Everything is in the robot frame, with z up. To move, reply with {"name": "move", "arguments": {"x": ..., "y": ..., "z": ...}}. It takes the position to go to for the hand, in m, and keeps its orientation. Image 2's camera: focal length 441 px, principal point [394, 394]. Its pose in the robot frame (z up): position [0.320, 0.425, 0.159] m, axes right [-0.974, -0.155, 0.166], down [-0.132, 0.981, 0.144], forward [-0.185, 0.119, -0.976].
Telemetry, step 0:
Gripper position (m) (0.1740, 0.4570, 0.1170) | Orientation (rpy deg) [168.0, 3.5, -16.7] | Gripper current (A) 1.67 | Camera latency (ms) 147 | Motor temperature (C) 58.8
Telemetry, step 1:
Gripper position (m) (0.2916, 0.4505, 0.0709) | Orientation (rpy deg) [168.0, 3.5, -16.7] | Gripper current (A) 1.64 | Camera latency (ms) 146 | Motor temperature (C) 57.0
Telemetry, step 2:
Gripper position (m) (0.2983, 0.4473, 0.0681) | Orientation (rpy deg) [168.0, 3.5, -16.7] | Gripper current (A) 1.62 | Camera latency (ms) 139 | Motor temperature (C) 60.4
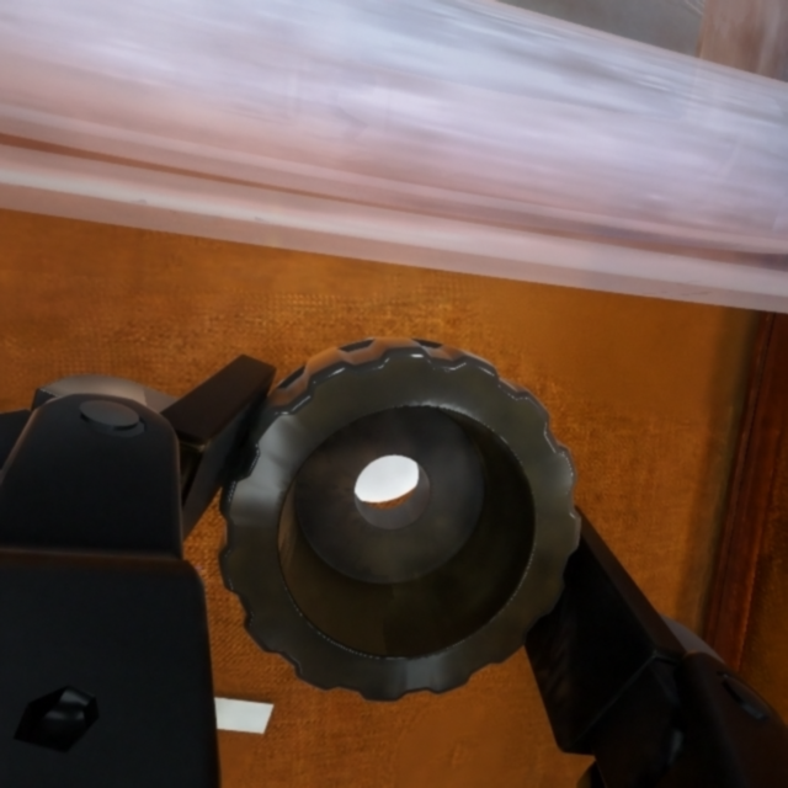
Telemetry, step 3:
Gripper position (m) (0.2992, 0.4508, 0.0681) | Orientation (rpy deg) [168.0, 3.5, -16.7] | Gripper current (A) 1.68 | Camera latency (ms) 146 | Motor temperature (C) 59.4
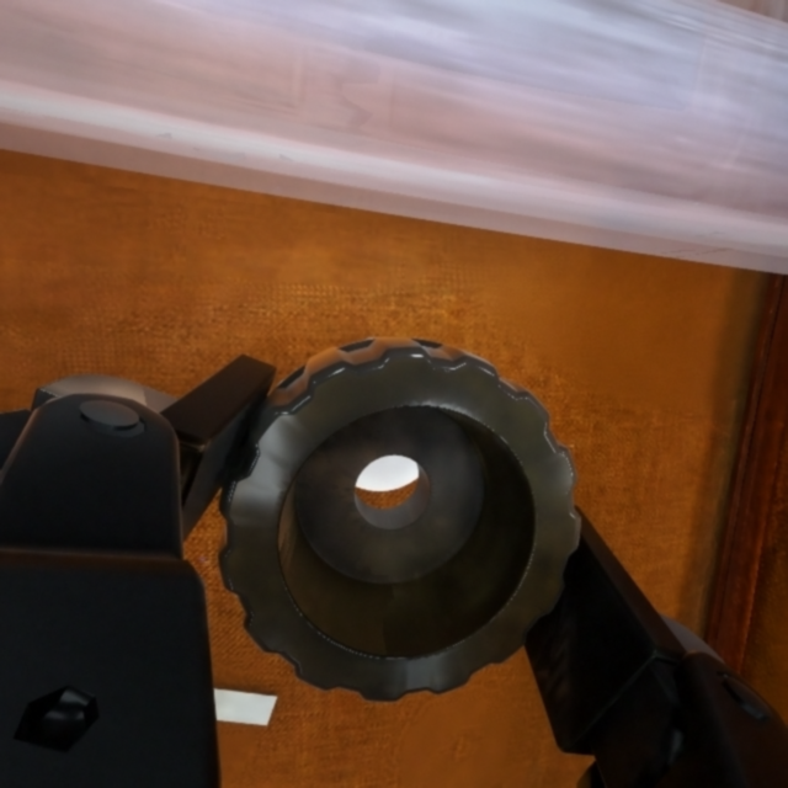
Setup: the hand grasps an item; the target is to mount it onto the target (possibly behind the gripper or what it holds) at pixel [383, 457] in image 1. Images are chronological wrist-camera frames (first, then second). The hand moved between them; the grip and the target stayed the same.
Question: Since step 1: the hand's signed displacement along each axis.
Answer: (0.0076, 0.0003, -0.0028)
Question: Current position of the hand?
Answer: (0.2992, 0.4508, 0.0681)
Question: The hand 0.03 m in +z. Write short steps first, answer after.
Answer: Now at (0.2992, 0.4508, 0.0681)
Move by (0.0000, 0.0000, 0.0300)
x: 0.2992 + 0.0000 = 0.2992
y: 0.4508 + 0.0000 = 0.4508
z: 0.0681 + 0.0300 = 0.0981
Answer: {"name": "move", "arguments": {"x": 0.2992, "y": 0.4508, "z": 0.0981}}
